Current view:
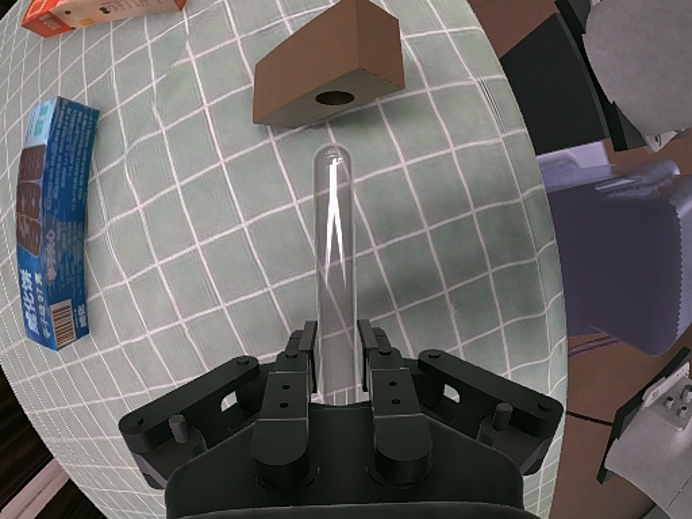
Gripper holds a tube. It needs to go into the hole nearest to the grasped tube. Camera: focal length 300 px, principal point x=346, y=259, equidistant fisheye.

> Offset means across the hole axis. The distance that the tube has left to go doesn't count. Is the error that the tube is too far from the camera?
No
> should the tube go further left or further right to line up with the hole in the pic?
further right
